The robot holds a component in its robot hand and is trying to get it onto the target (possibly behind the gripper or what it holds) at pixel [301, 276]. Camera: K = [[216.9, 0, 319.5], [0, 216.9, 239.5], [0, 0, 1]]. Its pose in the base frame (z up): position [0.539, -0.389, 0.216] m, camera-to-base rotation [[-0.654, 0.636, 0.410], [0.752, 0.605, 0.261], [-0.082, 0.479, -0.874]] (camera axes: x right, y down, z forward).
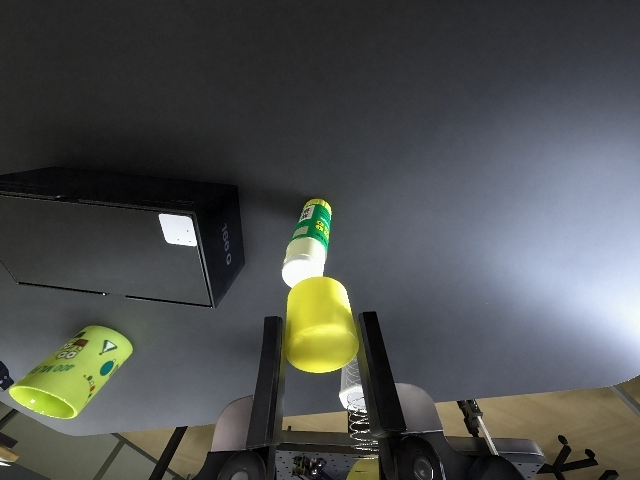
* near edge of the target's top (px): [303, 259]
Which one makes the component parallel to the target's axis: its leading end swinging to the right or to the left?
right
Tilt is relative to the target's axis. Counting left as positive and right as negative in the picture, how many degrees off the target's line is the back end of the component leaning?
-9°
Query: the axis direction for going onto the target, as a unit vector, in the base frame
[0.00, 0.00, -1.00]
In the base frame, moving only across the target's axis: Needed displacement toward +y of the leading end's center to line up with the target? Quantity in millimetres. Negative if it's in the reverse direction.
-6.9
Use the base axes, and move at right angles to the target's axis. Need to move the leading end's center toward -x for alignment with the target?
no
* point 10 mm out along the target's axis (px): [298, 286]
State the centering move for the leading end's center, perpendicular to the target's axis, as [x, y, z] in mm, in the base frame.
[11.5, -6.9, 0.0]
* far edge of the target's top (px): [298, 291]
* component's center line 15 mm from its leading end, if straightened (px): [314, 323]
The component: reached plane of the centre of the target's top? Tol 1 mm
no
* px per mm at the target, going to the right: 1.6
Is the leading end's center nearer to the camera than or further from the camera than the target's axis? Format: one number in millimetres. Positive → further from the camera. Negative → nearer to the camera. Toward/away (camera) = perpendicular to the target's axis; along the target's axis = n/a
-6.3
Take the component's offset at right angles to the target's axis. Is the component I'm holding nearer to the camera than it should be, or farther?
It's nearer than it should be.
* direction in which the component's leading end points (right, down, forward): [-0.07, -0.49, 0.87]
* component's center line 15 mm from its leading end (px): [319, 323]
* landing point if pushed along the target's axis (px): [321, 271]
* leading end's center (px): [317, 299]
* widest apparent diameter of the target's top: 40 px
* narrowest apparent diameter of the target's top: 31 px
